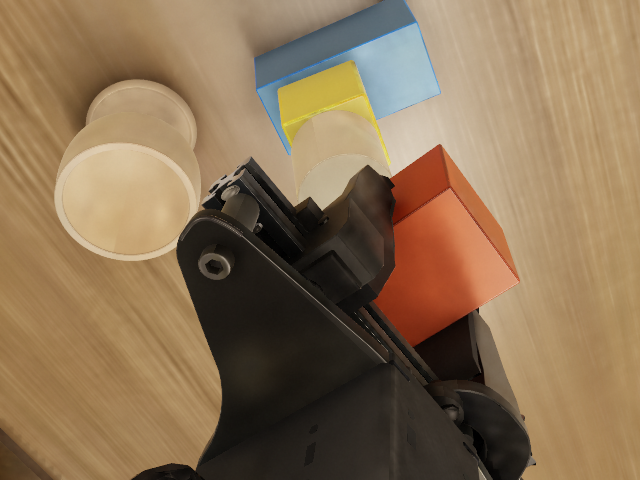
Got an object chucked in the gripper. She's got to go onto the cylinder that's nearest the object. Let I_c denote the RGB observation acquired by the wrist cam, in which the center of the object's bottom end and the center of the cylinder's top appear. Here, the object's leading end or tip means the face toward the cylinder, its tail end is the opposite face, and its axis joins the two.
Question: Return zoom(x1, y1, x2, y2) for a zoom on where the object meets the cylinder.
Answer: zoom(250, 60, 570, 380)
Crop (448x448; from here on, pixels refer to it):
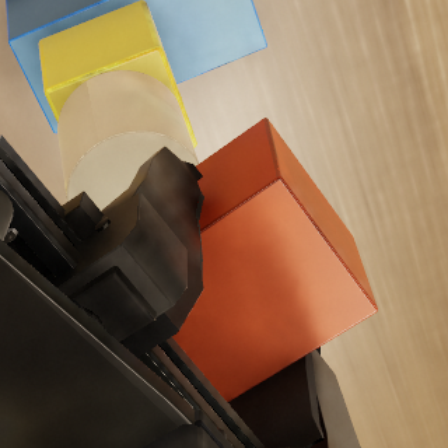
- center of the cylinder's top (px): (135, 192)
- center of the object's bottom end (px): (179, 265)
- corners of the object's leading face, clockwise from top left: (9, 294), (265, 115), (356, 236), (102, 397)
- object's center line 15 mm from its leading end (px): (179, 302)
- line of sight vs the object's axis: 26°
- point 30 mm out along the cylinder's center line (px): (154, 274)
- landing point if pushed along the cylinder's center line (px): (157, 185)
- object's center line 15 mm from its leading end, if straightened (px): (192, 313)

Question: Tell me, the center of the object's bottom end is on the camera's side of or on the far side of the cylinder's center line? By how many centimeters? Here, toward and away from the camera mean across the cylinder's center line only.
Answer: 0.03 cm to the camera's side

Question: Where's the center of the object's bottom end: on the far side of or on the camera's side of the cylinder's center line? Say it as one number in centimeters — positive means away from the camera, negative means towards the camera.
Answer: -0.03

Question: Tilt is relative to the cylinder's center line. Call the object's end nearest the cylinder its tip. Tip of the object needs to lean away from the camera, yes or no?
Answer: No

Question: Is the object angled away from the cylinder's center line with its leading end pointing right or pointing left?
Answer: right

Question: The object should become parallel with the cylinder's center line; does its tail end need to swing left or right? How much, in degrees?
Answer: 6° right
